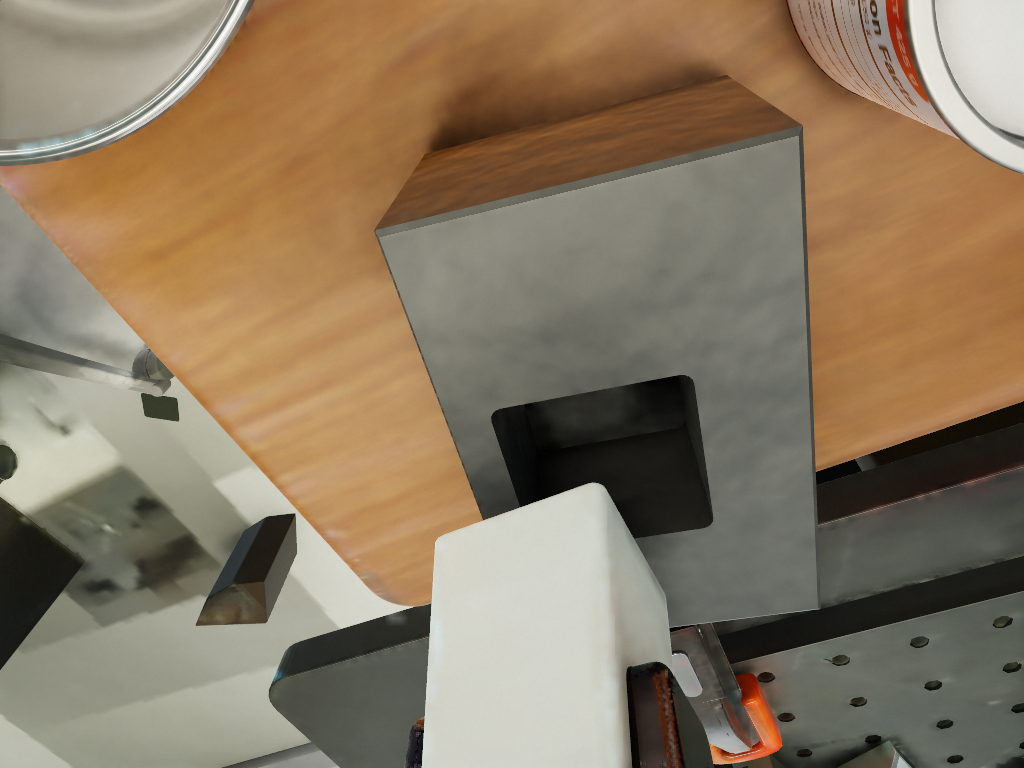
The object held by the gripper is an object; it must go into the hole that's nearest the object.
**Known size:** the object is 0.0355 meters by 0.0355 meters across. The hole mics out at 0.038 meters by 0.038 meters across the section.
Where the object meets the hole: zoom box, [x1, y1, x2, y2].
[140, 148, 760, 768]
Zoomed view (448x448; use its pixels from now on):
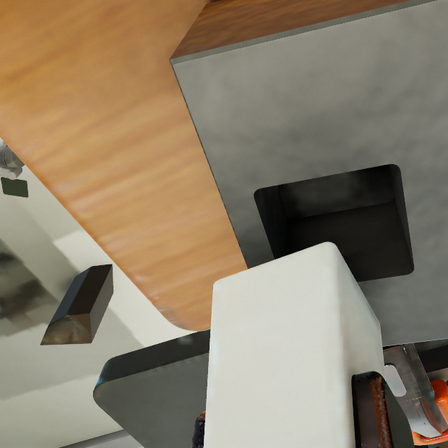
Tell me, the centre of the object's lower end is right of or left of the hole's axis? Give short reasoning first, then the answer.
Leading end at (298, 302), hole at (337, 233)
Gap along the axis ≈ 9.1 mm
Pushed straight in, it lands at (298, 279)
Its miss has a component of 40.7 px left
Scale that way ≈ 3.56 px/mm
Offset = 40.7 / 3.56 = 11.4 mm
=> Left
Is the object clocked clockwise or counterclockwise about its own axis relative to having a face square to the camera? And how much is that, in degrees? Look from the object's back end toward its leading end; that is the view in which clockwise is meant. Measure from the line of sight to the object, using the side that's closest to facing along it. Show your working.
Across its leading end, its midline runs from (242, 321) to (358, 283)
Square to the camera, that would run from (234, 303) to (363, 302)
So it's rolled about 24° counterclockwise
=> Counterclockwise, 24°
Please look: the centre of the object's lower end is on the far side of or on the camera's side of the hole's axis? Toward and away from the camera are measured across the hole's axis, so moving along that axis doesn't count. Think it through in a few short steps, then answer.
Leading end at (298, 302), hole at (337, 233)
Gap along the axis ≈ 9.1 mm
Pushed straight in, it lands at (298, 279)
Its miss has a component of 44.3 px away from the camera
Scale that way ≈ 2.68 px/mm
Offset = 44.3 / 2.68 = 16.5 mm
=> Far side
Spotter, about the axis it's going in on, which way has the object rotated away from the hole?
Counterclockwise
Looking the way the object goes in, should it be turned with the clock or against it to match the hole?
With it
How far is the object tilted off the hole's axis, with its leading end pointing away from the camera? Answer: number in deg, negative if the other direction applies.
-1
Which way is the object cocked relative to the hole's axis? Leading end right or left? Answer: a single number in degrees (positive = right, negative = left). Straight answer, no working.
-1
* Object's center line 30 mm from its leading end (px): (300, 404)
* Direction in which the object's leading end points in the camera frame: [0.03, -0.54, 0.84]
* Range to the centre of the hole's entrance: 13.6 cm
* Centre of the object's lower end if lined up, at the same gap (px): (339, 256)
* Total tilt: 1°
